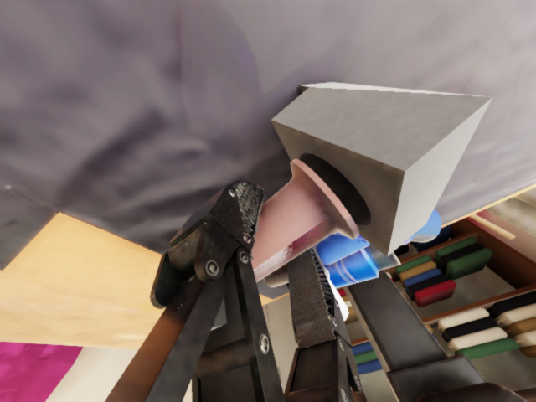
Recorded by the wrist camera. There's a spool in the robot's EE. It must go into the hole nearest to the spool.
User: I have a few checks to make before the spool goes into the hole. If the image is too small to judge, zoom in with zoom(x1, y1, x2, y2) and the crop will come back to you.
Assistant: zoom(220, 100, 420, 300)
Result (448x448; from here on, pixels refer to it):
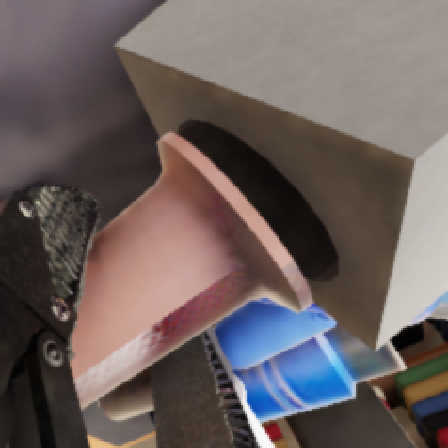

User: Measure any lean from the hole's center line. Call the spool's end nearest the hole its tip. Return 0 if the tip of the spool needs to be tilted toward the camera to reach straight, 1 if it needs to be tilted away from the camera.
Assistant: 1

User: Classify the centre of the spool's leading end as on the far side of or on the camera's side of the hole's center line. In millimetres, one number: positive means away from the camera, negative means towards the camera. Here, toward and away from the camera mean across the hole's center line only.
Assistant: -5.7

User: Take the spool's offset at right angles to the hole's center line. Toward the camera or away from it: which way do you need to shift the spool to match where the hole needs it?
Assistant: Away

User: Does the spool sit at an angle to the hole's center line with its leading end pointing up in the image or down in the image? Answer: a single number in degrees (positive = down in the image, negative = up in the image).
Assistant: 4

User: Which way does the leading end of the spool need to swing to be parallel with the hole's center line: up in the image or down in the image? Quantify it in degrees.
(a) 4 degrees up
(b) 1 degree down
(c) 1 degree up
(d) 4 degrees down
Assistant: a
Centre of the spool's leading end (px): (231, 217)
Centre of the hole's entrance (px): (246, 202)
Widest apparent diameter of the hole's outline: 216 px
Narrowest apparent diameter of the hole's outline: 72 px
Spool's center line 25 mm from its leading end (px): (176, 258)
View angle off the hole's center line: 72 degrees
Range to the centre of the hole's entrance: 14.8 cm
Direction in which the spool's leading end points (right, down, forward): [0.78, -0.61, -0.12]
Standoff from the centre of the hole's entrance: 9.6 mm
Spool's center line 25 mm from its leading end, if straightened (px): (179, 261)
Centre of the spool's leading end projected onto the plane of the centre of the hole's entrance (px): (251, 200)
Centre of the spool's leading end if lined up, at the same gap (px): (227, 219)
